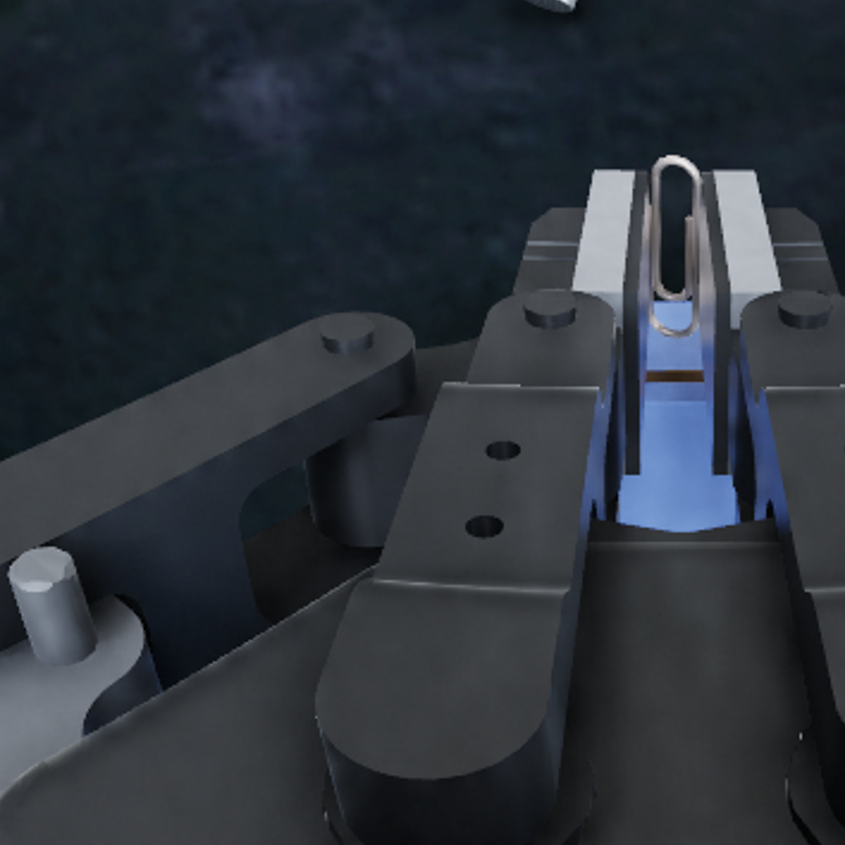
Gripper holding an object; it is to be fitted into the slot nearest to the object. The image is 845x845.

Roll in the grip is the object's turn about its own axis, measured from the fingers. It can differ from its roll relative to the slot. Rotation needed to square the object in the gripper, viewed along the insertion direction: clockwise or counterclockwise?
Counterclockwise
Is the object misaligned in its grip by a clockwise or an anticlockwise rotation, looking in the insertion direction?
Clockwise
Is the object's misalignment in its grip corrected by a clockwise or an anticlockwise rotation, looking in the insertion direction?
Anticlockwise
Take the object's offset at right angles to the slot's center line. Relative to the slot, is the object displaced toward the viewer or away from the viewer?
Toward the viewer
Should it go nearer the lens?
No
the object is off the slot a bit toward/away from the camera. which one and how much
toward, 3.3 mm
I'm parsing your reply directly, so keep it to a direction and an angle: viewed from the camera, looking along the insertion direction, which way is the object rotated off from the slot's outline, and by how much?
clockwise 21°
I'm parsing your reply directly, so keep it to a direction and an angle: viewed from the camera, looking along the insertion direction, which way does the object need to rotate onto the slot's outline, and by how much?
counterclockwise 21°
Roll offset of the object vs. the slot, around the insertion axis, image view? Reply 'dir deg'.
cw 21
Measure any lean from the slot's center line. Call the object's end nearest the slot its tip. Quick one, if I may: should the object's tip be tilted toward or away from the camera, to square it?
Toward
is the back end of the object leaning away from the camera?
no
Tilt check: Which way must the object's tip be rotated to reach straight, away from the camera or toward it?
The tip must be rotated 10° toward the camera.
